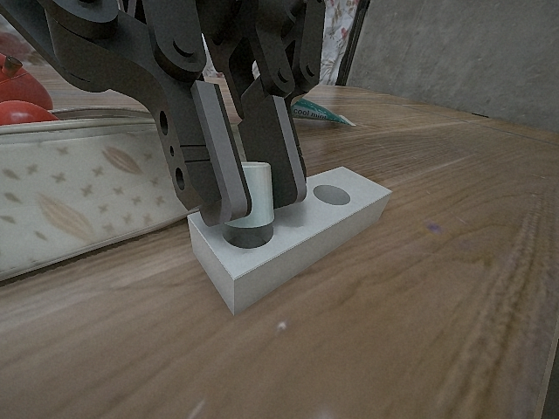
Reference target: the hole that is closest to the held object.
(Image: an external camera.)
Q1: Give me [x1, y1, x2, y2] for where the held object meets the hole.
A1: [160, 130, 310, 280]
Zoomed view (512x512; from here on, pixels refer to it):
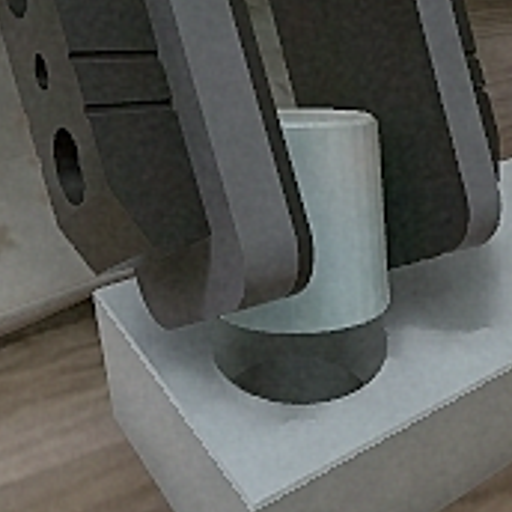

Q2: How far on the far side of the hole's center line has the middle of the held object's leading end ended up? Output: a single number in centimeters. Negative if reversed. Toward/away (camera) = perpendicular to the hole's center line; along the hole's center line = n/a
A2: 0.00

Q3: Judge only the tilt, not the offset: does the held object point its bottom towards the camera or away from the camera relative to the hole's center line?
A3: Towards

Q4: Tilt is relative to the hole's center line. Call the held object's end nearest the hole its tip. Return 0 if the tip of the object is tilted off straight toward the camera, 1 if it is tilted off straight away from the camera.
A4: 0
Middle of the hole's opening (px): (301, 339)
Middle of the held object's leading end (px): (304, 301)
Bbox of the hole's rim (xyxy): [211, 285, 387, 404]
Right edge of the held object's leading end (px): (388, 299)
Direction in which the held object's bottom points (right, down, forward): [-0.01, 0.96, 0.29]
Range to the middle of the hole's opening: 8.3 cm
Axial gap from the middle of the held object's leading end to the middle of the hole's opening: 0.55 cm
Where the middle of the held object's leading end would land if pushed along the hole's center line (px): (302, 339)
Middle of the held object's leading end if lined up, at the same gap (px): (302, 301)
